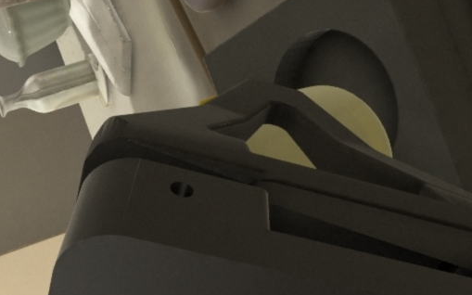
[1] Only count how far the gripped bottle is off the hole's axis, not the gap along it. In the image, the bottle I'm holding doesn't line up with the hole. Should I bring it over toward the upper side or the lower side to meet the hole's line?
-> upper
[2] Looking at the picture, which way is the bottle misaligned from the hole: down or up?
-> Down
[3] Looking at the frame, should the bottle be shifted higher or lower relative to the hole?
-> Higher
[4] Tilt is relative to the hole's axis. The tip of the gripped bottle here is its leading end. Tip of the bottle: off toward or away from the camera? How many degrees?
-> Away, 4°
